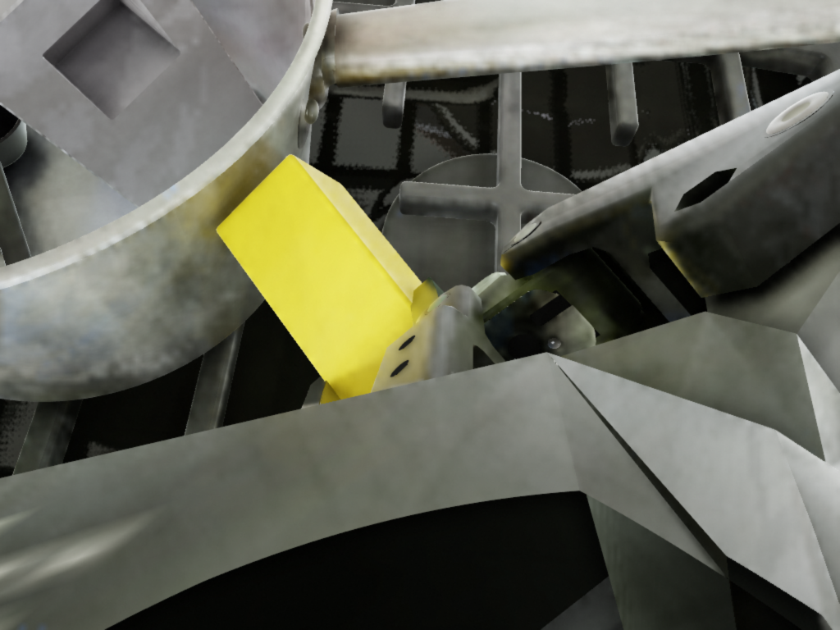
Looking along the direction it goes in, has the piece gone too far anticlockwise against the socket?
Yes
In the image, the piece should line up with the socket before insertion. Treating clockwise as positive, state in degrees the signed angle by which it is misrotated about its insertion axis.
-14°
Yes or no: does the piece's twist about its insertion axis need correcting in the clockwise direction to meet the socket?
Yes
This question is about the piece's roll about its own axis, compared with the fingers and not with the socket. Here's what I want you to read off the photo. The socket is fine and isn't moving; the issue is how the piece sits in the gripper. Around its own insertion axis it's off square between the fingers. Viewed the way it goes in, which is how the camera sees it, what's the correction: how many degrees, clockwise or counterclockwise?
5 degrees clockwise
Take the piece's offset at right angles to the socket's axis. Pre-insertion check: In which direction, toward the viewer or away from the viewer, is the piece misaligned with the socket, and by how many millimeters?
Away from the viewer, 6.3 mm
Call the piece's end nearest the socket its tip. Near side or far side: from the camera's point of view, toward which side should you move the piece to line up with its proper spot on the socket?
Near side
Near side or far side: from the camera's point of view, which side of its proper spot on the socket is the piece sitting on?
Far side
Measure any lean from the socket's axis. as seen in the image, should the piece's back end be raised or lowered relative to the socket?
it should be raised.
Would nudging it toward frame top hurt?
No
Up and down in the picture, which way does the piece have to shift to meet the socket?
Up
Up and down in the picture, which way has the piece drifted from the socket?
Down
